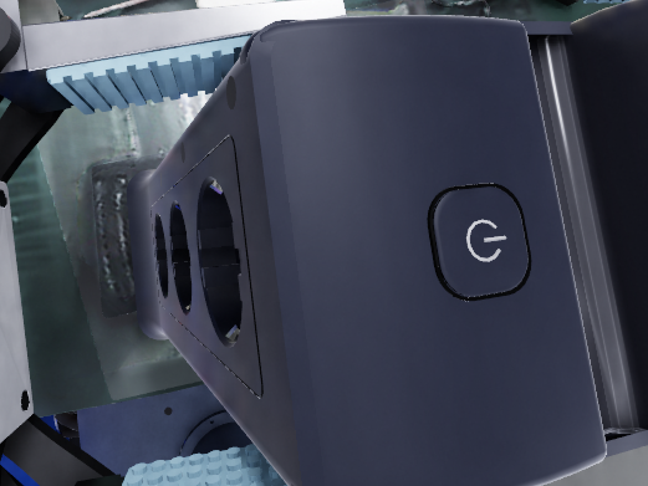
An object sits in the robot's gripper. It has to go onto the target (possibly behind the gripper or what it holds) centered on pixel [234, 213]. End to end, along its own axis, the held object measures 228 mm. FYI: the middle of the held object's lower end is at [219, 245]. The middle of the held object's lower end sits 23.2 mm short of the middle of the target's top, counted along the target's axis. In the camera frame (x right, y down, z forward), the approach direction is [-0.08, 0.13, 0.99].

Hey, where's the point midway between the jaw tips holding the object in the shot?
[421, 229]
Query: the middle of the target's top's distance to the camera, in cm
30.3 cm
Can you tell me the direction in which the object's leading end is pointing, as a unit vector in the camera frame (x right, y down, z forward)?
[-0.23, 0.13, 0.97]
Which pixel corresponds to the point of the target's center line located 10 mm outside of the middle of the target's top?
[236, 212]
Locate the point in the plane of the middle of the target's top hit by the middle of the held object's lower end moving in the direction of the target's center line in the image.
[216, 245]
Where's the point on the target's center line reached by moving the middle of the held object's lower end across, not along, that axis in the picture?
[239, 210]
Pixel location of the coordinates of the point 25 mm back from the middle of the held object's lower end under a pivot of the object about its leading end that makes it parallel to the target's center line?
[222, 245]
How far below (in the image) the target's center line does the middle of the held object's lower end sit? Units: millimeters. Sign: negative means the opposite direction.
+21.6
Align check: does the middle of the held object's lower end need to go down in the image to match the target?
no
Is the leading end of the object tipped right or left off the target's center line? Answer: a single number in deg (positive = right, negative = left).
-9
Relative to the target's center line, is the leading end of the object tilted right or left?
left
